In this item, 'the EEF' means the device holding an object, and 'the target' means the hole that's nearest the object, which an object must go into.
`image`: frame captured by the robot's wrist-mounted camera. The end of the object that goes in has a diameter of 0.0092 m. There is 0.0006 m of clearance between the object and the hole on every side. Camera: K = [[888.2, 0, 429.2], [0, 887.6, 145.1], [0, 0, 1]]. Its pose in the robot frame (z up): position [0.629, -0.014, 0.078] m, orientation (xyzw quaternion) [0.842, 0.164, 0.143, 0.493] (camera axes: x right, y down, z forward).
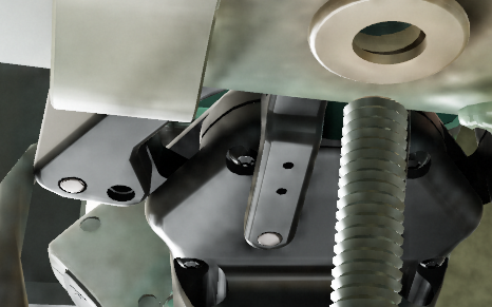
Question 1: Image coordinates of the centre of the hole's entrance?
[389, 43]
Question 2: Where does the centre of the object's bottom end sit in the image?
[376, 108]
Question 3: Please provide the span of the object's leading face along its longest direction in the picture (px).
64
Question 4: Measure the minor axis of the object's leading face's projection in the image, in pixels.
32
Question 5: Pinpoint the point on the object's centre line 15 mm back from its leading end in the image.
[370, 206]
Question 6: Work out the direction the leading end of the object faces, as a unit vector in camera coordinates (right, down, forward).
[0.02, -0.89, 0.46]
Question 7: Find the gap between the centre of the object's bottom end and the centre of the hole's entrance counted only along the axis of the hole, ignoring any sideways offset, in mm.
11.4
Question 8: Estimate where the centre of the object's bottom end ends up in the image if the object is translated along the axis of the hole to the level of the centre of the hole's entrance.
[372, 42]
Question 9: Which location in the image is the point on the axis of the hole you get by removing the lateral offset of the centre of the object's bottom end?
[394, 109]
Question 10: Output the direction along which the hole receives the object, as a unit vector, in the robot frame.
[0.00, 0.00, -1.00]
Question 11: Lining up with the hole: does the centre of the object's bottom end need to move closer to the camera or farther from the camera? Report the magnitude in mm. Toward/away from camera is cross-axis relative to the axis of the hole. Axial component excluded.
0.5 mm farther
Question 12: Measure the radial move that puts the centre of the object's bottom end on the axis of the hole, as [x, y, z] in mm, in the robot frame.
[2.6, 0.6, 0.0]
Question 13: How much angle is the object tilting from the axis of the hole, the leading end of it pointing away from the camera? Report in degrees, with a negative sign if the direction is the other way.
-1
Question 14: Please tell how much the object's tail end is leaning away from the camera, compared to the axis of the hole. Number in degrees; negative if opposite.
+1
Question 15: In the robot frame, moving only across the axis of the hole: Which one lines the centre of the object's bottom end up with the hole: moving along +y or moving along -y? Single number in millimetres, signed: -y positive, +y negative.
-0.6
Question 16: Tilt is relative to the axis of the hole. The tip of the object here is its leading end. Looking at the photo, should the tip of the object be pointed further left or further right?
It should be pointed further left.
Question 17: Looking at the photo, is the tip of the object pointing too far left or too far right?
It's pointing too far right.
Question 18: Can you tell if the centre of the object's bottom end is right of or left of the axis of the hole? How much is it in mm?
2.6 mm left
